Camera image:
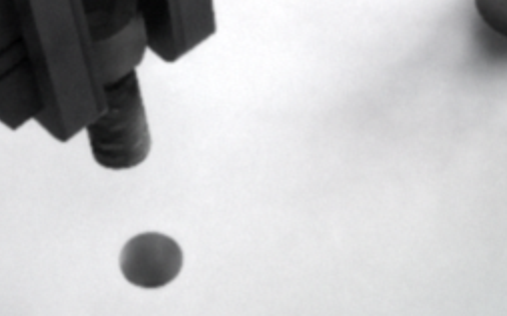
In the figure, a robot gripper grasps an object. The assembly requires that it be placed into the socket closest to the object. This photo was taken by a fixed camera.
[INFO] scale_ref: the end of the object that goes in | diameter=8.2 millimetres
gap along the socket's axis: 23.4 mm
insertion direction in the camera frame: [0.02, 0.56, 0.83]
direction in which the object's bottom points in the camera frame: [0.13, 0.65, 0.75]
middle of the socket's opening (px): (150, 259)
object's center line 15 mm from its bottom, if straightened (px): (116, 86)
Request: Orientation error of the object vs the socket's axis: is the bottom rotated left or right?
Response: right
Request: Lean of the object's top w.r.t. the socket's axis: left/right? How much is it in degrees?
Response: 5 degrees left
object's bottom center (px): (122, 148)
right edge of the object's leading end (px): (152, 144)
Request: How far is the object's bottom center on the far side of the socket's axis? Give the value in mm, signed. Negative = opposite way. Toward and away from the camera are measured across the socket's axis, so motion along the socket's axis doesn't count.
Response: 3.9
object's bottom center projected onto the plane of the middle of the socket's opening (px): (130, 237)
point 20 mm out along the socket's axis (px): (144, 184)
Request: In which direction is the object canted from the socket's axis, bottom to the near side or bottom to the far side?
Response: near side
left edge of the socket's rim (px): (118, 262)
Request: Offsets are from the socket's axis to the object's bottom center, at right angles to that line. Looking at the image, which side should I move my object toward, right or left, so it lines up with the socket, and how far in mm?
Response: Right, 2.5 mm
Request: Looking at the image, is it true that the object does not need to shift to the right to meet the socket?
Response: No
